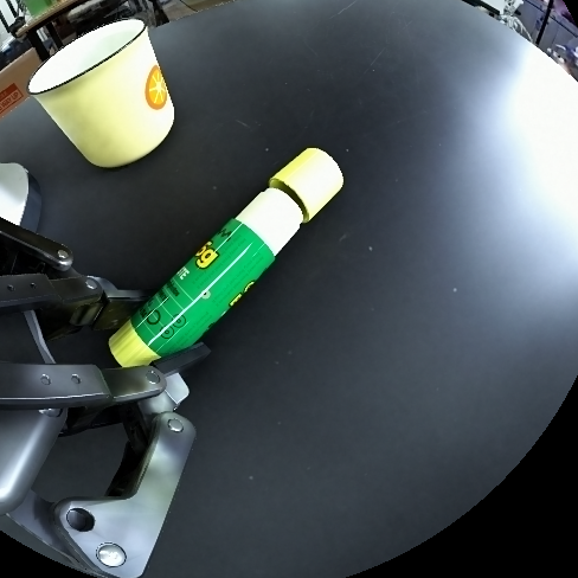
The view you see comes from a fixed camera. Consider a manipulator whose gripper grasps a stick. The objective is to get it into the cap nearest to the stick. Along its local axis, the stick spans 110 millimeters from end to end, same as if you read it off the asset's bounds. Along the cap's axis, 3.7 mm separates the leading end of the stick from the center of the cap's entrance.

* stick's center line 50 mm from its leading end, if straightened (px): (210, 268)
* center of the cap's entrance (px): (288, 201)

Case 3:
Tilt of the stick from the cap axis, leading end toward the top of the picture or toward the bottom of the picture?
up

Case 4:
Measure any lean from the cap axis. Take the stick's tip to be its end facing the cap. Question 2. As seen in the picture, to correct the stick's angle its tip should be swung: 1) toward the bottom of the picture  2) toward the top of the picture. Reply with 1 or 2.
1

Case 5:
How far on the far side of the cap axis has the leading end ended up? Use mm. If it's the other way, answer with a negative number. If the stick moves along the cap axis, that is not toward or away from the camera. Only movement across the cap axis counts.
-1.9
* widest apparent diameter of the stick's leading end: 48 px
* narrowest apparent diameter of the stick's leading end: 18 px
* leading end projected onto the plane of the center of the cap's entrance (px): (289, 200)
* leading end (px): (284, 205)
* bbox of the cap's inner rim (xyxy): [270, 180, 307, 221]
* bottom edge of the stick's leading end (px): (301, 221)
